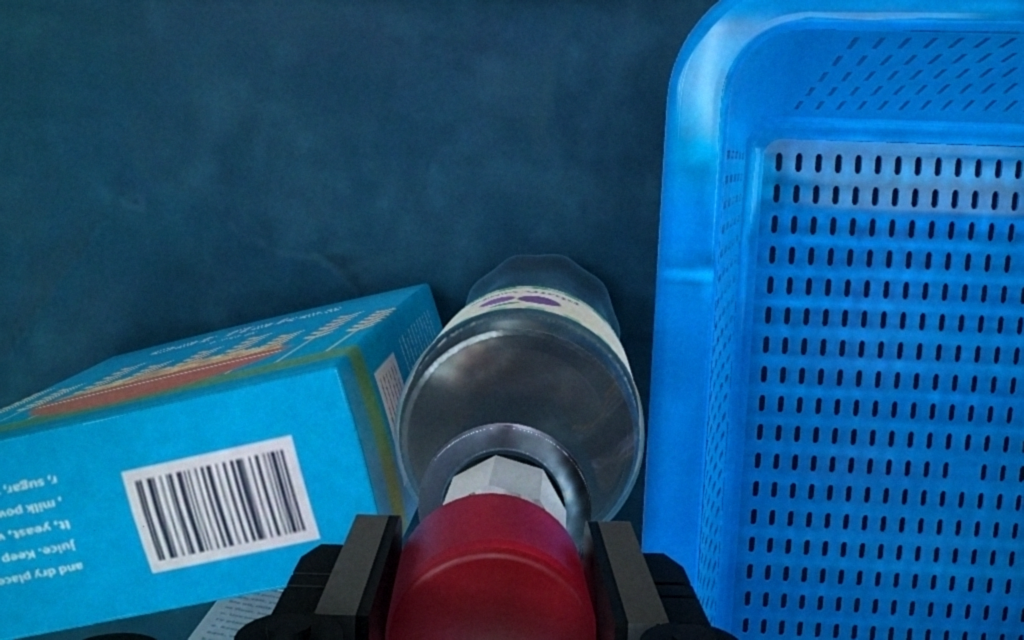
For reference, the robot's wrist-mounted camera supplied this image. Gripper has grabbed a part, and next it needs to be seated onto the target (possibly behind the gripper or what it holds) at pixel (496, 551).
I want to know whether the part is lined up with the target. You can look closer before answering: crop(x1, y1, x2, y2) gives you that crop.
crop(300, 310, 630, 640)
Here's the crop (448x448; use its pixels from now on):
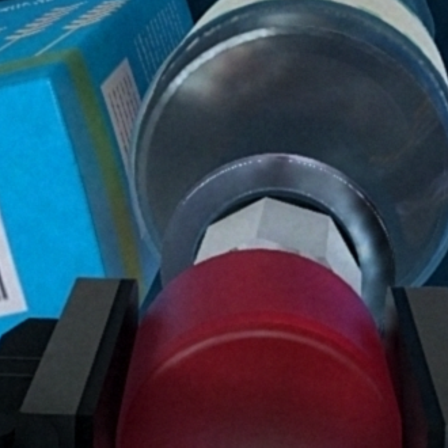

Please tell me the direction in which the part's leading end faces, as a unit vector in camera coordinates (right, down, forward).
[-0.03, -0.16, 0.99]

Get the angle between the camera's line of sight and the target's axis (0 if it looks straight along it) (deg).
23 degrees

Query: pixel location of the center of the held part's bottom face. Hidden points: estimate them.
(257, 370)

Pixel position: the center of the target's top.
(266, 327)

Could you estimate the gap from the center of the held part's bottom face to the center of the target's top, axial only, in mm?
17.5 mm

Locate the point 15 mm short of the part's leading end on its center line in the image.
(259, 430)

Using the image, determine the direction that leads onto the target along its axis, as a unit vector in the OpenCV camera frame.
[0.06, -0.16, 0.98]

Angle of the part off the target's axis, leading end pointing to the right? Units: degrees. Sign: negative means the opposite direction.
-5

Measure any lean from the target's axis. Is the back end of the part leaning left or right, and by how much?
Right, 5°

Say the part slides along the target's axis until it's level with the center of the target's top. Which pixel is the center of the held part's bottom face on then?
(268, 312)

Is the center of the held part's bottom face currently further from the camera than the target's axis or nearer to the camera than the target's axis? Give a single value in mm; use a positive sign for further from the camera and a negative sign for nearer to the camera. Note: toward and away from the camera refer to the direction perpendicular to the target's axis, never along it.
-2.0
